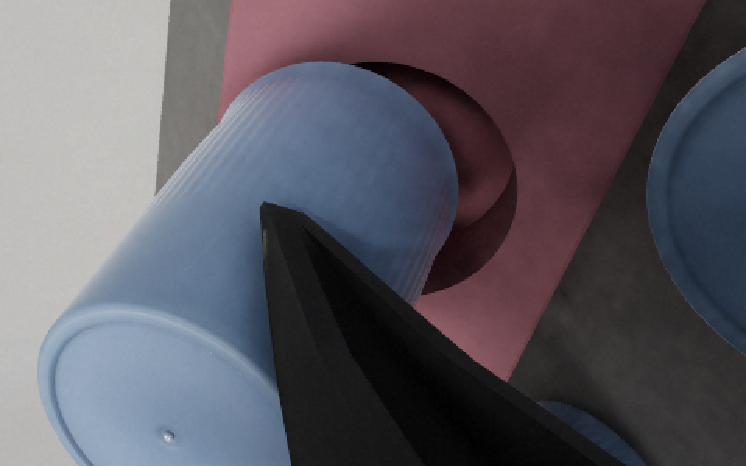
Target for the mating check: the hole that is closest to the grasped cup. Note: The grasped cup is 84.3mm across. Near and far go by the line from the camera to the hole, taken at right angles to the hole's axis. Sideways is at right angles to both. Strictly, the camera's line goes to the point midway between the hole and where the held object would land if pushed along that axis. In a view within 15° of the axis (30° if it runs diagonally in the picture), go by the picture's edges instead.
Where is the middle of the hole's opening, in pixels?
(376, 189)

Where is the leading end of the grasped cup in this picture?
(327, 184)

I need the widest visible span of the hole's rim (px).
264 px

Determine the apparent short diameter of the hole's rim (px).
229 px

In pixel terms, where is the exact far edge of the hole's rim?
(325, 277)

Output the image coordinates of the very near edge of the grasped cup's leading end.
(383, 75)

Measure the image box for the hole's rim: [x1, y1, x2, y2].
[257, 61, 516, 296]

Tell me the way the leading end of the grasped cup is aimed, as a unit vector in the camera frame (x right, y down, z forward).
[0.35, -0.40, 0.85]

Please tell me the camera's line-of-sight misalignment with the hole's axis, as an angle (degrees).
28°

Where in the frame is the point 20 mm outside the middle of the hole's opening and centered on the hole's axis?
(363, 217)

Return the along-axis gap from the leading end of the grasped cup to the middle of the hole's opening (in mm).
4.3 mm

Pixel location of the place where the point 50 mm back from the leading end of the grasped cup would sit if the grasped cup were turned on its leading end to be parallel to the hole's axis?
(275, 265)

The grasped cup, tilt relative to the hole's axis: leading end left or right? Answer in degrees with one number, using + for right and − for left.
0

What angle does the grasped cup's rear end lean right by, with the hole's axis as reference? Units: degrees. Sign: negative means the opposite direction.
0

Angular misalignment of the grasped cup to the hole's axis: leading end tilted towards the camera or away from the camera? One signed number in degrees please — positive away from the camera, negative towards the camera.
+1

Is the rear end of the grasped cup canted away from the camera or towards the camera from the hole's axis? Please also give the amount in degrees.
towards, 1°

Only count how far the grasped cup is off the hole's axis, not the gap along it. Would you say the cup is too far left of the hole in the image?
Yes

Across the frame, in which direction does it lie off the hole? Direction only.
left
